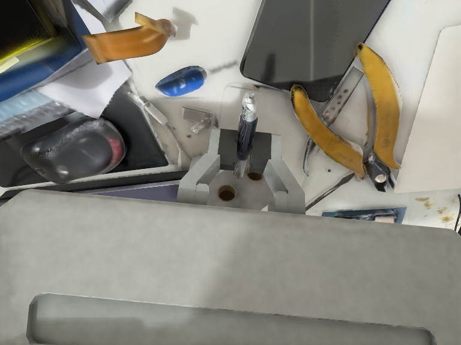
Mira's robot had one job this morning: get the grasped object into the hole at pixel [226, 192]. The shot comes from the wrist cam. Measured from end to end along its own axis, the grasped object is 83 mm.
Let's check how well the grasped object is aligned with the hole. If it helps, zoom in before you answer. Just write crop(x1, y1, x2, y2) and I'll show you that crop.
crop(180, 130, 280, 230)
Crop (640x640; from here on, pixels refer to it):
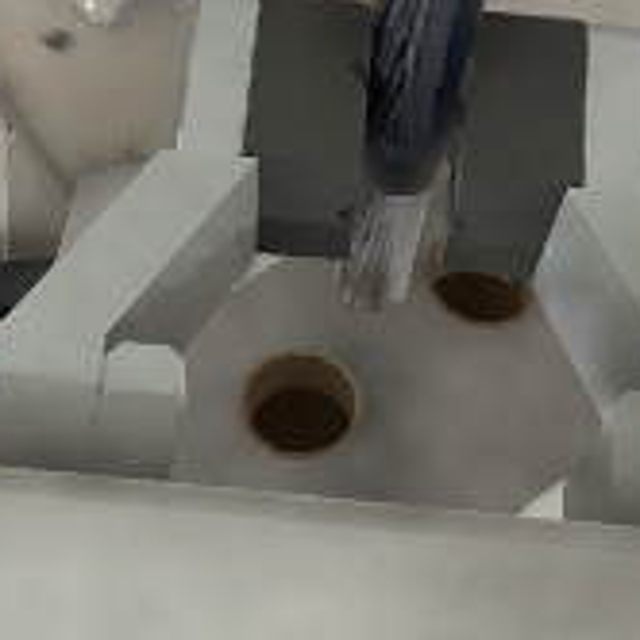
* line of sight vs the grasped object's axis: 24 deg
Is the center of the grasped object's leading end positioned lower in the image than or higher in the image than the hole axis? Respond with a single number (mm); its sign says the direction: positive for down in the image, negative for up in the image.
-10.2
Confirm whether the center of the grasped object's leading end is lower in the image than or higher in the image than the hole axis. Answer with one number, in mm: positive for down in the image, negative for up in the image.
-10.2
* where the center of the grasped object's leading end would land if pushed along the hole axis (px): (366, 318)
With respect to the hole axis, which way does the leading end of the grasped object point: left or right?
left
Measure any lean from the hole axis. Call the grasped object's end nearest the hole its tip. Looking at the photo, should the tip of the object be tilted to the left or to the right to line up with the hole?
To the right.
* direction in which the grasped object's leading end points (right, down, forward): [-0.03, 0.42, 0.91]
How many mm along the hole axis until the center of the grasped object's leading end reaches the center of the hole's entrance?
Can't tell exactly when looking along the axis: roughly 0 to 21 mm. A look from the side would help.
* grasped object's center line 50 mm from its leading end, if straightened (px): (390, 114)
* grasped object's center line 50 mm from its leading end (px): (405, 41)
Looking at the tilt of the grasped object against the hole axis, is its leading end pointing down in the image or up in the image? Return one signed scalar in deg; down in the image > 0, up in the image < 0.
8
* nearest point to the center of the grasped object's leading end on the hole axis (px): (298, 375)
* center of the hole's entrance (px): (299, 403)
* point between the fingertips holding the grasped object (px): (416, 29)
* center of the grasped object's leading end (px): (370, 285)
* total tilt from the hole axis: 8 deg
